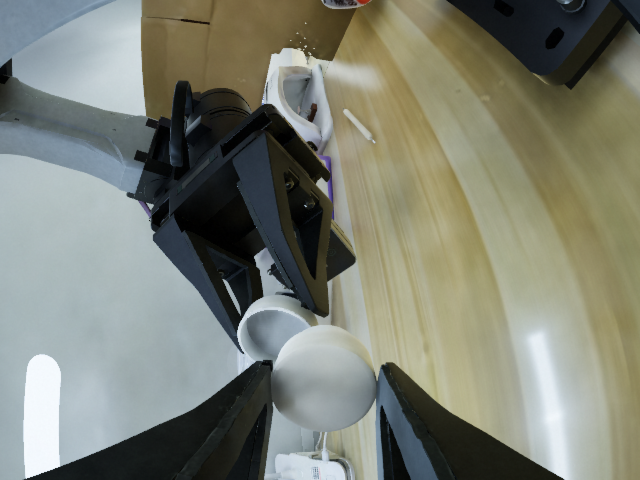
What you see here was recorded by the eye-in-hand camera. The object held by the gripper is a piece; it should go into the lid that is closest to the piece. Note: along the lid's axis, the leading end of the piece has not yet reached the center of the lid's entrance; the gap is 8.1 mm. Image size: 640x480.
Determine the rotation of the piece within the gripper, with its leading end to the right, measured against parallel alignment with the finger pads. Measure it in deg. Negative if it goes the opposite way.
0
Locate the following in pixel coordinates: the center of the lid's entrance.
[276, 342]
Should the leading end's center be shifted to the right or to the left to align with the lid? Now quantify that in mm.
left, 20.1 mm
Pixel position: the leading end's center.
[325, 359]
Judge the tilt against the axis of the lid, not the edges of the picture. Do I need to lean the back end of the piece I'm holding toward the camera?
No.
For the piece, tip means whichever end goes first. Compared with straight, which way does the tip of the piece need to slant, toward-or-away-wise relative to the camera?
Toward the camera
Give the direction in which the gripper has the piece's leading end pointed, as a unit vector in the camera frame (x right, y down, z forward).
[0.05, -0.06, 1.00]
